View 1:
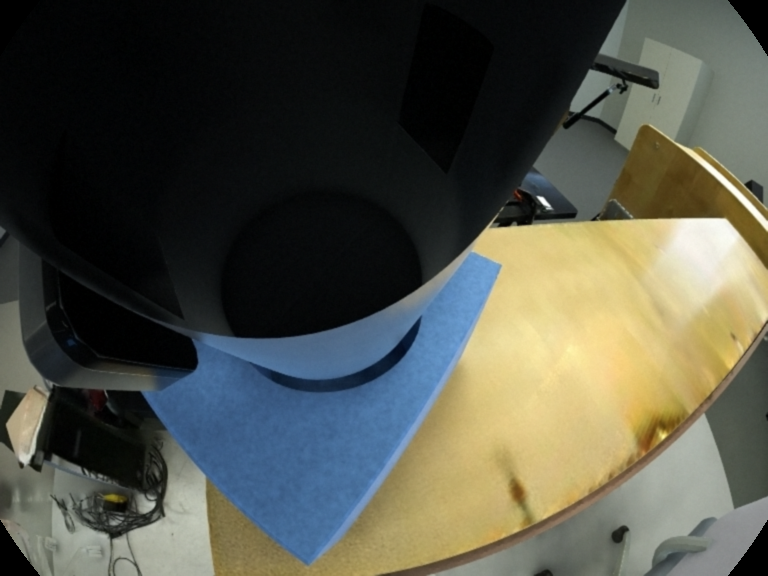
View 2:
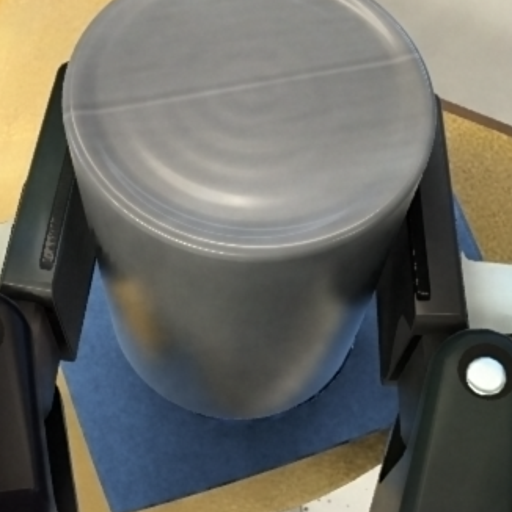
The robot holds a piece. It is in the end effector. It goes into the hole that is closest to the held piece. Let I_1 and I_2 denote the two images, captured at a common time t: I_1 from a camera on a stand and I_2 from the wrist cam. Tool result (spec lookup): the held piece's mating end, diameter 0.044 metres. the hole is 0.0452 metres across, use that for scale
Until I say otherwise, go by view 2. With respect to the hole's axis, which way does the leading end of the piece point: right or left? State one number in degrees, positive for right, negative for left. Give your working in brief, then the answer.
Leading end at x=233, y=302
50 mm back along its center line: x=250, y=146
If it were straight, that would be at x=177, y=268
The difference has a component of 63.8 px right
At about 8.2 px/mm, that's 63.8 / 8.2 = 7.8 mm
Its tail end leans asin(7.8 / 50) = 9° that way, so its leading end points left
So: -9

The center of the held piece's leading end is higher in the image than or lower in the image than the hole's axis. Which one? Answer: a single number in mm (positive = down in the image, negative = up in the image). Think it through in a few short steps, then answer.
Leading end at x=233, y=302, hole at x=239, y=305
Gap along the axis ≈ 9.4 mm
Pushed straight in, it lands at x=240, y=306
Its miss has a component of 0.8 px down in the image
Scale that way ≈ 5.22 px/mm
Offset = 0.8 / 5.22 = 0.2 mm
So: 0.2

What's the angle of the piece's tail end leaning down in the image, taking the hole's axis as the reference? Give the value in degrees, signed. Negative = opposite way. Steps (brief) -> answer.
Leading end at x=233, y=302
50 mm back along its center line: x=250, y=146
If it were straight, that would be at x=177, y=268
The difference has a component of 128.3 px up in the image
At about 8.08 px/mm, that's 128.3 / 8.08 = 15.9 mm
Its tail end leans asin(15.9 / 50) = 19° that way, so its leading end points down in the image
So: -19
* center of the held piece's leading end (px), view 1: x=318, y=275
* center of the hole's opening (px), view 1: x=324, y=302
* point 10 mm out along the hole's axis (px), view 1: x=319, y=273
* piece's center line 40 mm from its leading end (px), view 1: x=277, y=124
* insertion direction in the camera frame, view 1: [-0.02, 0.65, 0.76]
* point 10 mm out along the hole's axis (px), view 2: x=232, y=301
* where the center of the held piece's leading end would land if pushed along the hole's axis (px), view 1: x=323, y=302

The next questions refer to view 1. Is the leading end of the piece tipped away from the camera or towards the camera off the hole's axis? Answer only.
away

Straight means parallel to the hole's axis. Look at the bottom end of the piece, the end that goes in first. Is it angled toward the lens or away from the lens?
away
